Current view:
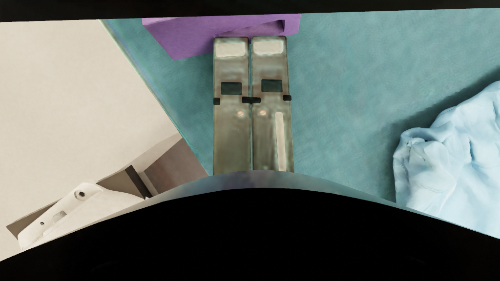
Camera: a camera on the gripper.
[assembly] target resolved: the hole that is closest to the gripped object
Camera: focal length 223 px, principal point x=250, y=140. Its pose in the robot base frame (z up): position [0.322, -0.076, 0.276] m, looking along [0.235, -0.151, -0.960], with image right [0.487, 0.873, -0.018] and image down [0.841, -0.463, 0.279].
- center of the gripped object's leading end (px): x=250, y=40
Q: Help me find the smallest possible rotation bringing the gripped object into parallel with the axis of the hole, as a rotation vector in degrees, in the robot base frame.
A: [-4, 2, 8]
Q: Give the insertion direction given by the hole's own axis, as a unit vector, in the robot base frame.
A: [-0.86, 0.28, -0.44]
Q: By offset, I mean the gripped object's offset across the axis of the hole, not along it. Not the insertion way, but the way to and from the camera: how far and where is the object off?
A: 2 mm too close to the camera
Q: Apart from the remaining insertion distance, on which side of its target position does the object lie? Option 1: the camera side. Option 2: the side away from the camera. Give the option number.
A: 1
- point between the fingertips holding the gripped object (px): x=254, y=210
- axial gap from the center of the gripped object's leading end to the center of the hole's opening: 8 mm
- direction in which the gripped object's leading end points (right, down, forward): [-0.01, -0.98, 0.17]
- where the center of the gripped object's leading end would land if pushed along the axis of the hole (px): x=248, y=31
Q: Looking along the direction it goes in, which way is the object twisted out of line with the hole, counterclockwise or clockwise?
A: It's twisted 5° clockwise out of line.
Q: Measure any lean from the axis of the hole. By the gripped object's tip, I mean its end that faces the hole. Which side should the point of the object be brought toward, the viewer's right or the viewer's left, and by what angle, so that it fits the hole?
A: The viewer's left, 9°
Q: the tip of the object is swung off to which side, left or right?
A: right
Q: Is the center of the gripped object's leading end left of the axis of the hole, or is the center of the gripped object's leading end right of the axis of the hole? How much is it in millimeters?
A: 1 mm left
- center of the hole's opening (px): x=249, y=33
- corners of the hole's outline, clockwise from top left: x=212, y=34, x=285, y=18, x=284, y=32, x=217, y=47
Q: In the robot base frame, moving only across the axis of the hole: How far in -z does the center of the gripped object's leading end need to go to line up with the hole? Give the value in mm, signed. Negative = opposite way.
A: 2
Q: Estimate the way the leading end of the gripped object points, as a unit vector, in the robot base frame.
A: [-0.79, 0.42, -0.44]
